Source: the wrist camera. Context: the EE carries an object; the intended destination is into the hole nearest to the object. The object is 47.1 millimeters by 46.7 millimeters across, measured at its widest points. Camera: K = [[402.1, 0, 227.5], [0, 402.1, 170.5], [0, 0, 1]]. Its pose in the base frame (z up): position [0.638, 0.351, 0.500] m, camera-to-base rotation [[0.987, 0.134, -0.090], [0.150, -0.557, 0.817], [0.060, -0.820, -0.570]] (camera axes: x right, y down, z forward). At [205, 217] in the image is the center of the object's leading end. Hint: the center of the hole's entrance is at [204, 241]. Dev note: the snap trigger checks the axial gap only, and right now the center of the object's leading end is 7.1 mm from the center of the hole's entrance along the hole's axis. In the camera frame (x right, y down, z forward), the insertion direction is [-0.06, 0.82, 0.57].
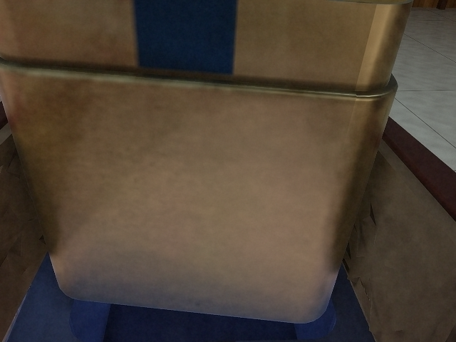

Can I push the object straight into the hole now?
No. Twist the object 8° anticlockwise, as seen from its rear end. Then push it straight in.
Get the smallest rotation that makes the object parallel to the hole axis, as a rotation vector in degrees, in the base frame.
[-1, 0, 0]
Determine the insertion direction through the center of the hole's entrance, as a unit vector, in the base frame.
[0.00, 0.00, -1.00]
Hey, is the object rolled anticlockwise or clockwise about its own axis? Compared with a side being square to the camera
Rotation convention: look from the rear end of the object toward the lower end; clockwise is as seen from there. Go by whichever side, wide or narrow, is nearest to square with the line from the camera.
clockwise
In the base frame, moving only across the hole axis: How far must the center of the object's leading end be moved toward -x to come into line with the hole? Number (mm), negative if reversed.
0.0
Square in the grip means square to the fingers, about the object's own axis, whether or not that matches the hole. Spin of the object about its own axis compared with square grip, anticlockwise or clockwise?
clockwise
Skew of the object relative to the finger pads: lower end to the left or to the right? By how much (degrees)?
0°
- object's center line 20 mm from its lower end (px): [207, 135]
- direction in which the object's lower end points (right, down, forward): [-0.05, 0.81, 0.59]
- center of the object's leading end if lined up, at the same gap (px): [205, 217]
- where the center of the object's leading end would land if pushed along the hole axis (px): [204, 241]
